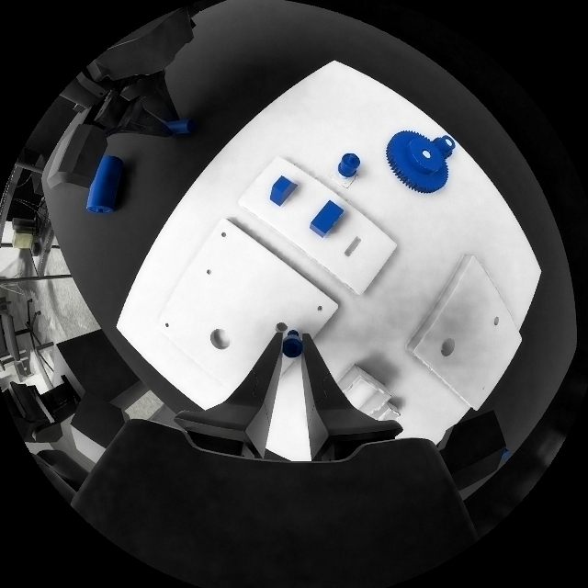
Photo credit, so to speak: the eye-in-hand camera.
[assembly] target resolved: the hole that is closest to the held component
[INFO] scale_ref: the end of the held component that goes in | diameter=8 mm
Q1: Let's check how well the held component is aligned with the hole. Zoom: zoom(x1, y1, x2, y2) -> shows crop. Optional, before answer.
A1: zoom(240, 280, 340, 380)
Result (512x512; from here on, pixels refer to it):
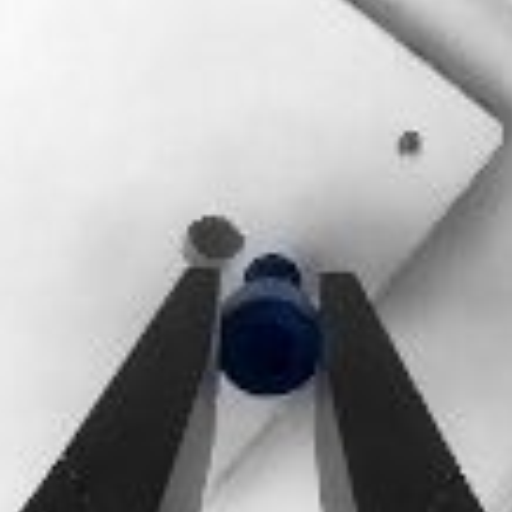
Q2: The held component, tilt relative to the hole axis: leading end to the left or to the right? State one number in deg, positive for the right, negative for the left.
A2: 0
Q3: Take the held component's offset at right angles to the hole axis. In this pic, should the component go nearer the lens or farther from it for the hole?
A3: Nearer
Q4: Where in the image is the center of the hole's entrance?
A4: (213, 247)
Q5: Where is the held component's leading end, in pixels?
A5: (272, 280)
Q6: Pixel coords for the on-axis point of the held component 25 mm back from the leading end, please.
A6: (268, 340)
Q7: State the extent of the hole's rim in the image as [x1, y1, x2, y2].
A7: [182, 217, 244, 276]
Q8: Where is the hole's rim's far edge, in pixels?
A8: (207, 276)
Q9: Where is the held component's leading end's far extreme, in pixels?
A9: (266, 307)
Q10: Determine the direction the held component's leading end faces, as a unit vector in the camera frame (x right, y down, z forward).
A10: [0.01, -0.10, 1.00]
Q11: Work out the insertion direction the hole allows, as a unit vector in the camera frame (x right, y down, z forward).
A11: [0.02, -0.10, 0.99]
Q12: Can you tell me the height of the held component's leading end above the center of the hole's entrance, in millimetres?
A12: 4 mm
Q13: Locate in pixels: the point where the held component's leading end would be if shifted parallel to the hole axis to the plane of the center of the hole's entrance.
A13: (273, 271)
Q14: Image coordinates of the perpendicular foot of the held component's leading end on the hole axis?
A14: (210, 255)
